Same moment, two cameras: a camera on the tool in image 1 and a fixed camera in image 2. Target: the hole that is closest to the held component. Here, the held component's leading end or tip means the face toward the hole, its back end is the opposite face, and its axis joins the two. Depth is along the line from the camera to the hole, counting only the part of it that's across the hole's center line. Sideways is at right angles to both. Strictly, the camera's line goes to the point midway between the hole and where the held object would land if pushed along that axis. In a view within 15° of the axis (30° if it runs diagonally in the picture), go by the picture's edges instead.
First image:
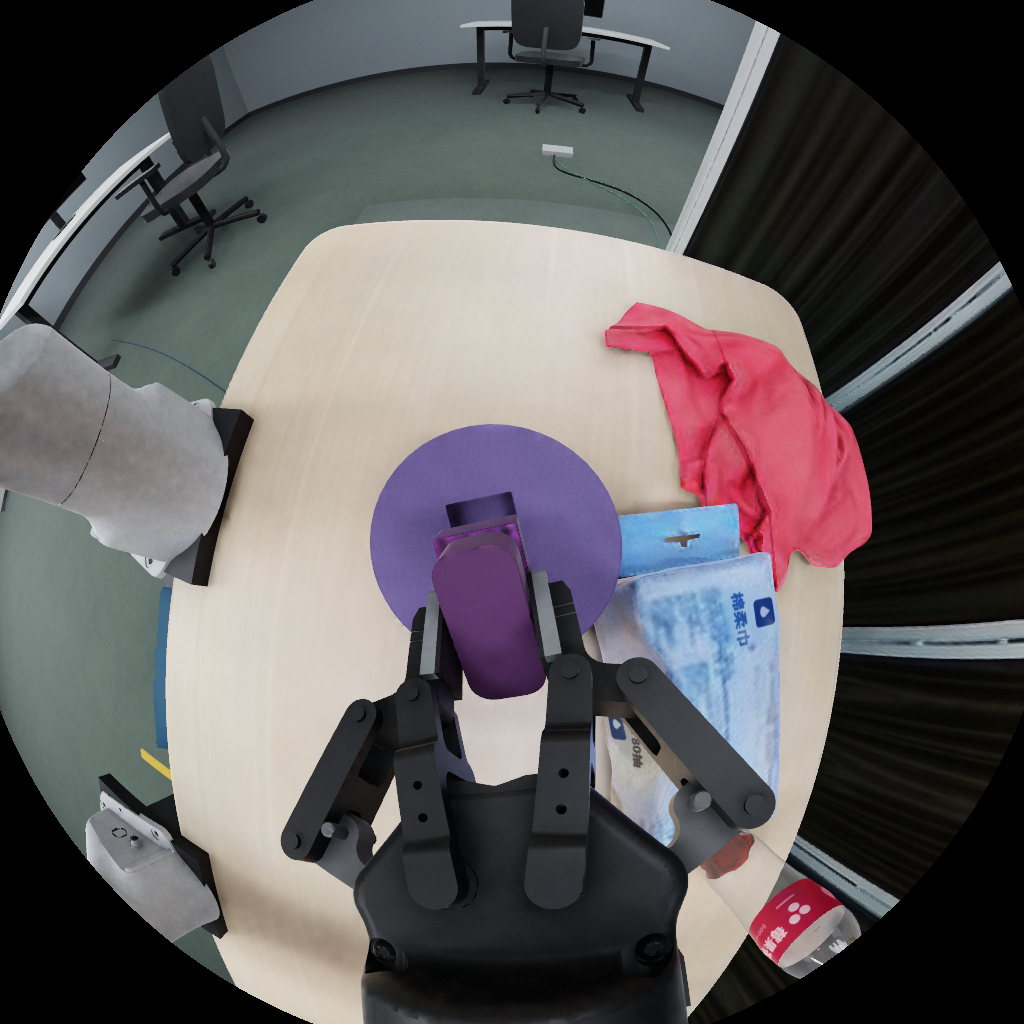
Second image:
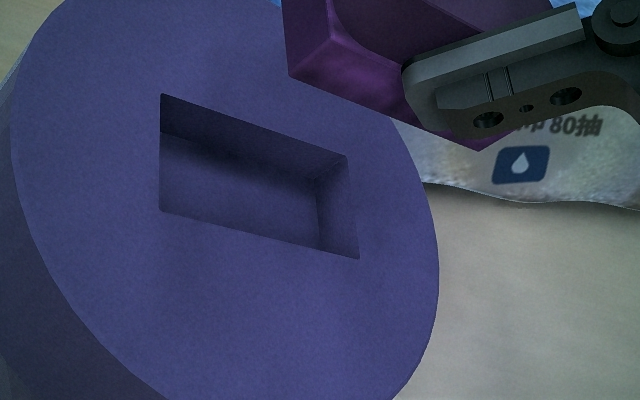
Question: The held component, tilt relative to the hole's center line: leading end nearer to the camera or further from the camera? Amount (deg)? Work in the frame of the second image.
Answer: Nearer, 0.4 deg

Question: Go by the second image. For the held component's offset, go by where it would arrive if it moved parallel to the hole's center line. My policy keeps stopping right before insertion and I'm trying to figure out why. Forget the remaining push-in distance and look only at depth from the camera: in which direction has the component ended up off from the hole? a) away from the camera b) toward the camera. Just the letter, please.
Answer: a

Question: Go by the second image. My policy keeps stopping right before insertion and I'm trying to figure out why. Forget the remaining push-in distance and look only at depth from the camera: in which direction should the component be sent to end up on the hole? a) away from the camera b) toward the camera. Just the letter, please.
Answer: b
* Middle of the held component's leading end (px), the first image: [497, 593]
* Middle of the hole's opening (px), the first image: [492, 557]
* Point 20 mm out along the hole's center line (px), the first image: [489, 570]
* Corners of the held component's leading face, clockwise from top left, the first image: [440, 529], [517, 512], [549, 648], [480, 660]
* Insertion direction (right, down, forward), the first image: [0.04, -0.20, 0.98]
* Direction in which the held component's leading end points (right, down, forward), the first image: [0.03, -0.21, 0.98]
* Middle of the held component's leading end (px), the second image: [383, 65]
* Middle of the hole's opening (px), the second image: [265, 180]
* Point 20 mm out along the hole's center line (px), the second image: [308, 148]
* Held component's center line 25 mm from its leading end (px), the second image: [459, 6]
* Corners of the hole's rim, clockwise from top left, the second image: [159, 90], [347, 156], [360, 260], [158, 210]
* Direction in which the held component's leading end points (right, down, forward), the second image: [-0.63, 0.41, 0.66]
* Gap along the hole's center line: 51.2 mm
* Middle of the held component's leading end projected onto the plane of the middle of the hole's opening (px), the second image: [262, 158]
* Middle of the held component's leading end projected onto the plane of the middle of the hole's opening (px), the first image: [504, 554]
